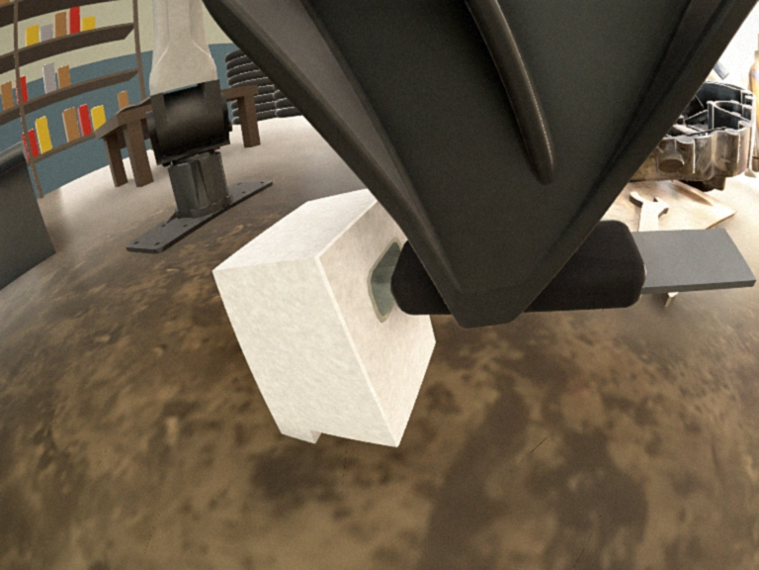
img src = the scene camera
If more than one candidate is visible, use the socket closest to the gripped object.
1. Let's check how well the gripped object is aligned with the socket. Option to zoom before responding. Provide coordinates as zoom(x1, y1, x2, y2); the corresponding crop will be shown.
zoom(300, 20, 740, 460)
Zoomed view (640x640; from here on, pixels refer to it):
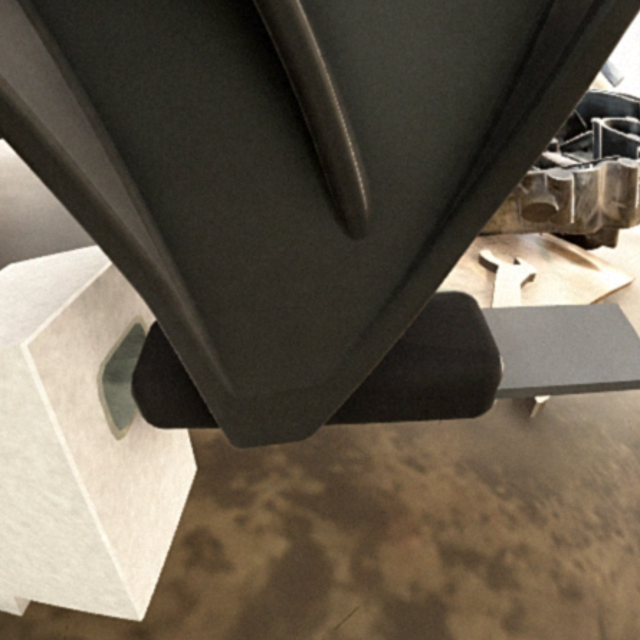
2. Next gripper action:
Twist the gripped object 12 degrees clockwise, as seen from its back end. Then slide it straight in.
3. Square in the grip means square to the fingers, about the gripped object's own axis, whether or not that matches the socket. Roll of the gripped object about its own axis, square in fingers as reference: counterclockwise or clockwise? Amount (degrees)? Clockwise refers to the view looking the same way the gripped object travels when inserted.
7 degrees counterclockwise
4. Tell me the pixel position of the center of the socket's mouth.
[130, 373]
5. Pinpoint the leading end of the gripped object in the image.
[145, 370]
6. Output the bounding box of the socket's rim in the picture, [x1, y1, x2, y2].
[102, 322, 153, 430]
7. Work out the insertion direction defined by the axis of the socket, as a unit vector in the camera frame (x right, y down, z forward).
[-0.90, 0.05, 0.44]
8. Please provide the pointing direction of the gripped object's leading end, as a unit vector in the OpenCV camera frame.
[-0.90, 0.05, 0.44]
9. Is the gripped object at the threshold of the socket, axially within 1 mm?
no
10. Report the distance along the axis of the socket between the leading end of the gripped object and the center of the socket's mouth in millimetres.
2.9 mm
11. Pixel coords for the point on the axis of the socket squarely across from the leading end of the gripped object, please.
[146, 372]
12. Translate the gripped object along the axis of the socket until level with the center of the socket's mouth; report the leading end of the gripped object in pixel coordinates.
[129, 371]
